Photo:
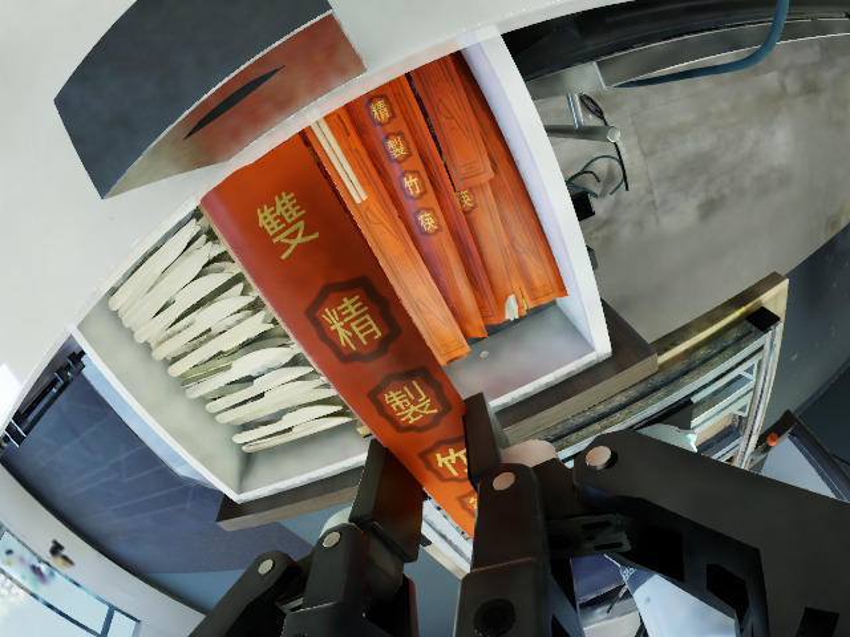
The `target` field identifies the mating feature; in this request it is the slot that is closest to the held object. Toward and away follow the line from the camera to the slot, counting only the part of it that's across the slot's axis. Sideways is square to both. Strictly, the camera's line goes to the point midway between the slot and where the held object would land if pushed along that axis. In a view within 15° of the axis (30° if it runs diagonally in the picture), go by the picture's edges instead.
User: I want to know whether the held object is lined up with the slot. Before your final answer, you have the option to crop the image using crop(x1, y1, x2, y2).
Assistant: crop(0, 0, 520, 520)
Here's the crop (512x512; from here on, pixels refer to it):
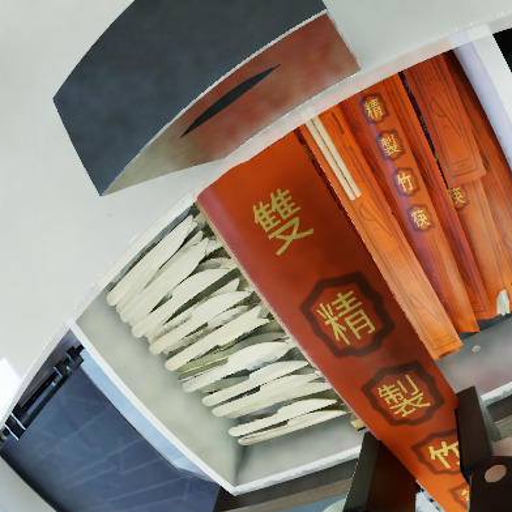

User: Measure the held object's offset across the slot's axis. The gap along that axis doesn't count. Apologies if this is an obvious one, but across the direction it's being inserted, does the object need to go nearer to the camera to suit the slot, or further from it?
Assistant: further

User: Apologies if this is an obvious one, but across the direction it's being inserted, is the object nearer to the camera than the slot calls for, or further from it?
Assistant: nearer

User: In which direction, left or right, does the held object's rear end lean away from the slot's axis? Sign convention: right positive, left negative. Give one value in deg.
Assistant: 0

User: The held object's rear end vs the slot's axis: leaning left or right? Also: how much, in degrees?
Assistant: 0 degrees

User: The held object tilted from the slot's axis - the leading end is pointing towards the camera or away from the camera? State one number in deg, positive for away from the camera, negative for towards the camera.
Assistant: 3

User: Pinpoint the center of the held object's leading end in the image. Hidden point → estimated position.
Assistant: [238, 162]

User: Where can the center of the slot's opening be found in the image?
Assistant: [226, 100]

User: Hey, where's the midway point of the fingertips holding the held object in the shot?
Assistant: [434, 431]

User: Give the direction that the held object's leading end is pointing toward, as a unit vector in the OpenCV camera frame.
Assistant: [-0.47, -0.78, -0.41]

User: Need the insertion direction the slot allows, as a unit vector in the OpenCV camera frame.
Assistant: [-0.45, -0.77, -0.45]

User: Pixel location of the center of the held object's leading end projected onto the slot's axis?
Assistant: [257, 152]

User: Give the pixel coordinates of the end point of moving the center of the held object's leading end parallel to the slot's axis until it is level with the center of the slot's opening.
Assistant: [206, 108]
